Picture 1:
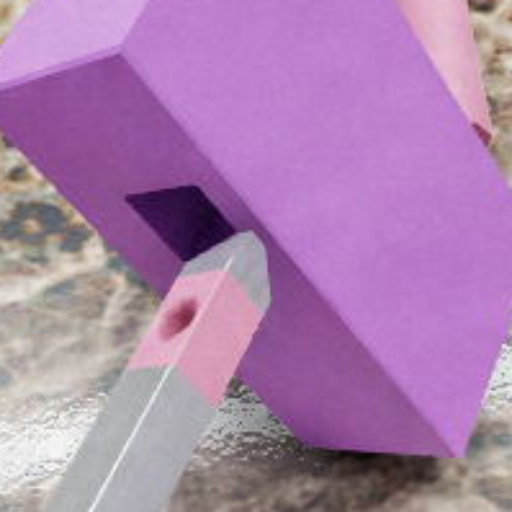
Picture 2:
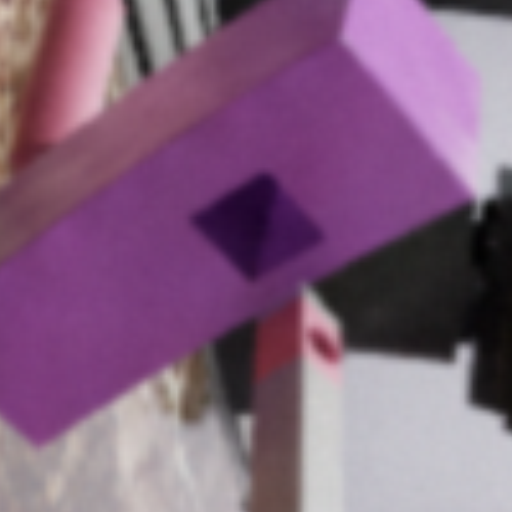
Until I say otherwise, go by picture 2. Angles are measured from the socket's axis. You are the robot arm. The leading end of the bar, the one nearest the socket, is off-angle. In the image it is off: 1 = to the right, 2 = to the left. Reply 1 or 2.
2

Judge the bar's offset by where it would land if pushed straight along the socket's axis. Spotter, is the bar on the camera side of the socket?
No

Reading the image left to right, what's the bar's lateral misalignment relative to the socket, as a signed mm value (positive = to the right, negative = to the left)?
+6.6 mm

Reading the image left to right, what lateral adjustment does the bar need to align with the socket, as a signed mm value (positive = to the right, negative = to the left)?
-6.6 mm

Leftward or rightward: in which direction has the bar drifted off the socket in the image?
Rightward
